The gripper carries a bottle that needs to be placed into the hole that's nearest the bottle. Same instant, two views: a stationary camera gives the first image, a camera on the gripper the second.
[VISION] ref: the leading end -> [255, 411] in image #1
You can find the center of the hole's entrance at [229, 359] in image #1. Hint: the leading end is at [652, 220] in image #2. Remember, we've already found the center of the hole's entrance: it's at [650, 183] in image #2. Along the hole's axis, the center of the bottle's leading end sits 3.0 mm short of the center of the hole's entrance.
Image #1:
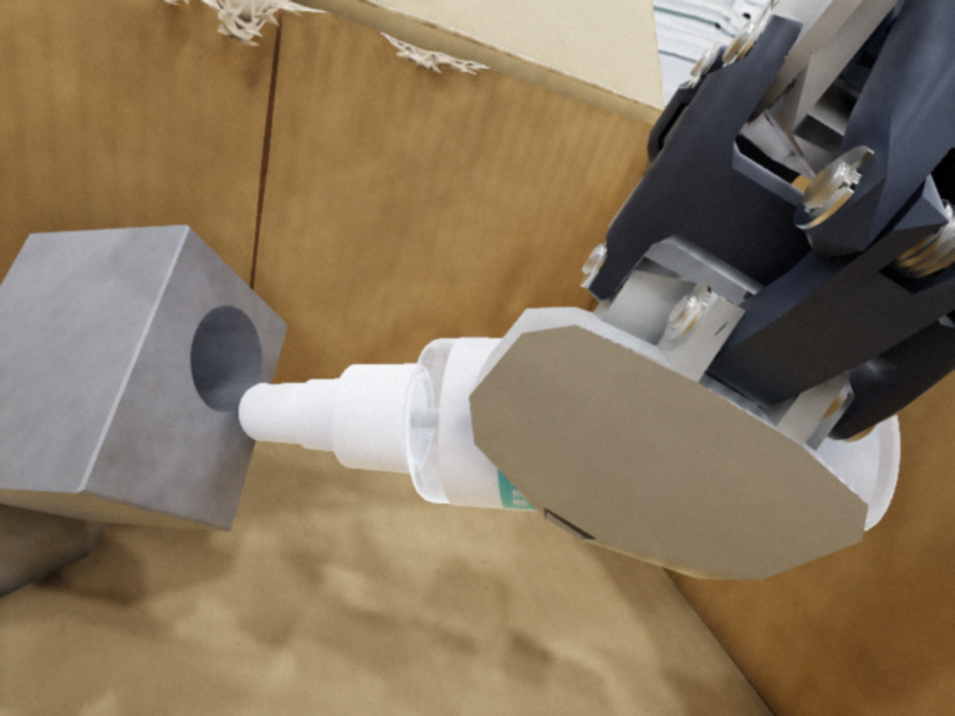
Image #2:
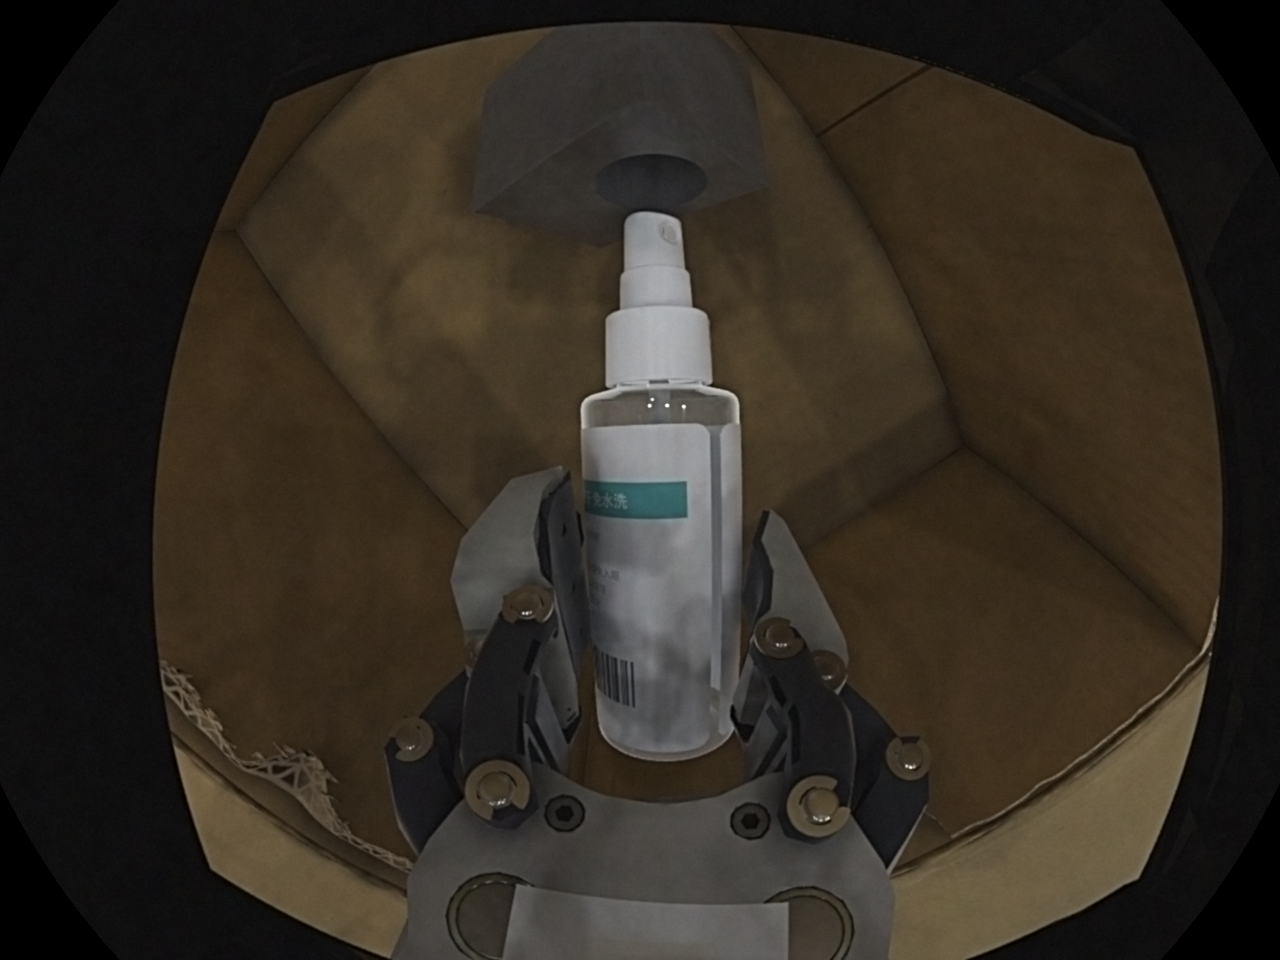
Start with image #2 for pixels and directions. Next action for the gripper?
Move the bottle 14.8 mm toward the viewer. Then slide it straight in.
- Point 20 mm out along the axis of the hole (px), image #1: [302, 359]
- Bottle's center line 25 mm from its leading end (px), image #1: [344, 415]
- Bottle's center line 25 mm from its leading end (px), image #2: [656, 309]
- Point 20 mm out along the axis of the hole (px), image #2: [654, 258]
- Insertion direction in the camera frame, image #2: [-0.03, -1.00, -0.07]
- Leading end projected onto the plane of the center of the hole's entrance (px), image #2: [652, 211]
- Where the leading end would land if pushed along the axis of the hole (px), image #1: [244, 411]
